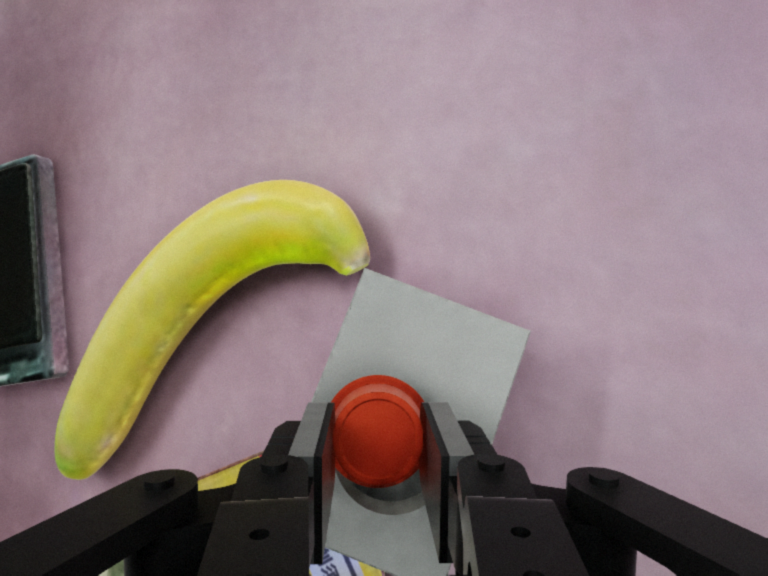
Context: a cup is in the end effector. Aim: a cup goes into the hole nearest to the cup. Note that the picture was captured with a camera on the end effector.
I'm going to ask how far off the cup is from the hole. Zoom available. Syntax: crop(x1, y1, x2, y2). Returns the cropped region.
crop(240, 250, 540, 550)
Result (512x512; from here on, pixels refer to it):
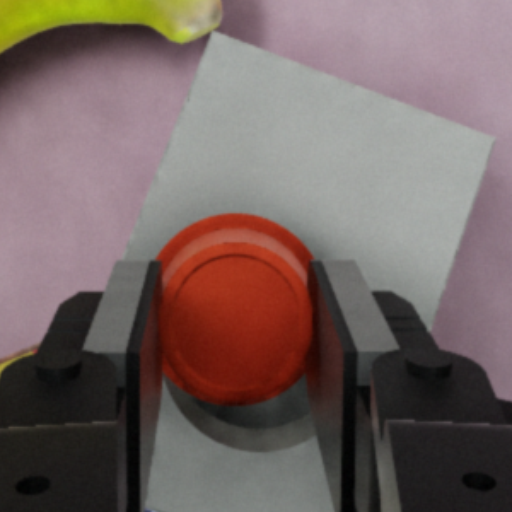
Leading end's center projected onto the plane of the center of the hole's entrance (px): [235, 305]

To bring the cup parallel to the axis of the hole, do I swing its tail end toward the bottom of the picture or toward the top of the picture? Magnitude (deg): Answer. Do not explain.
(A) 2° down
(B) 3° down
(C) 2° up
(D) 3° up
A

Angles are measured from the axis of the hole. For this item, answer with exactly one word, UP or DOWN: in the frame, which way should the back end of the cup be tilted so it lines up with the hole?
DOWN
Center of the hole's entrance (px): [260, 345]

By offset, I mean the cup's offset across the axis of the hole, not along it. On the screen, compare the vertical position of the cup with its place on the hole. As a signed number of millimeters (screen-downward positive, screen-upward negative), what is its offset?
-6.6 mm

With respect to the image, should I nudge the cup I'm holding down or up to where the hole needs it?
down
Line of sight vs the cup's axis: 4°
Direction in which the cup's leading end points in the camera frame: [-0.02, 0.19, 0.98]
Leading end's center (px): [234, 307]
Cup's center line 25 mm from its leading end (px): [235, 319]
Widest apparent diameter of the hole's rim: 210 px
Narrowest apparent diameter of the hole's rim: 201 px

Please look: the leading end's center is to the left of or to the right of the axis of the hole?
Left

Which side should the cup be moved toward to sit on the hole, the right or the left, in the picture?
right
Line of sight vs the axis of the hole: 8°
